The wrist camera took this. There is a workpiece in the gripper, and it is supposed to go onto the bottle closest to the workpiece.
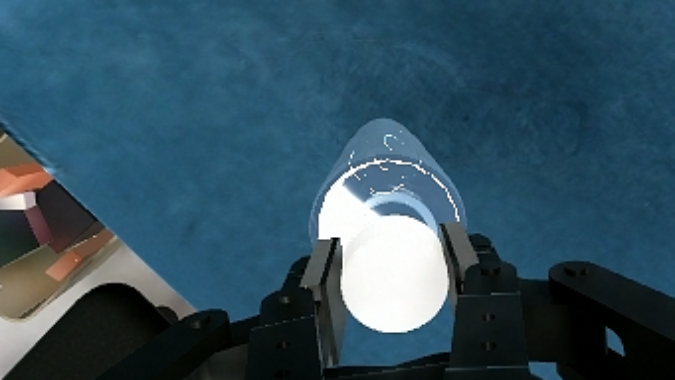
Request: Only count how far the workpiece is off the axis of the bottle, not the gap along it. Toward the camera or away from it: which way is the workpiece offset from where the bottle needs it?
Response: Away

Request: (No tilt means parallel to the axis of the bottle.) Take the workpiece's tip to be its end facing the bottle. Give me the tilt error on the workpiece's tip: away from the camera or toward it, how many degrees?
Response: Toward the camera, 7°

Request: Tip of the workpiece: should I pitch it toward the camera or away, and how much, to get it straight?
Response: Away, 7°

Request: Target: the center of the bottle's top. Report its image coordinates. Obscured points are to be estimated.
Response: [392, 238]

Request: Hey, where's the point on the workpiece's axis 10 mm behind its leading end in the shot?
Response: [394, 278]

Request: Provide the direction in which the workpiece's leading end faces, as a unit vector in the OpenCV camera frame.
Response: [-0.06, -0.23, 0.97]

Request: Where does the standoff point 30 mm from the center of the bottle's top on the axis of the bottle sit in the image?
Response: [394, 267]

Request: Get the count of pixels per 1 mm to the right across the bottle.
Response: 2.9

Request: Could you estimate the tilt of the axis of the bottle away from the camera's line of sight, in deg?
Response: 16

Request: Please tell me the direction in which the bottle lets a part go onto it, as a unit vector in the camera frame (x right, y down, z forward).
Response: [-0.05, -0.11, 0.99]

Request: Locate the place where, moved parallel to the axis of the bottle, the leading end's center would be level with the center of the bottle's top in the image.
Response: [392, 247]

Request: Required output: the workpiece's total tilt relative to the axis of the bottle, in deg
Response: 7
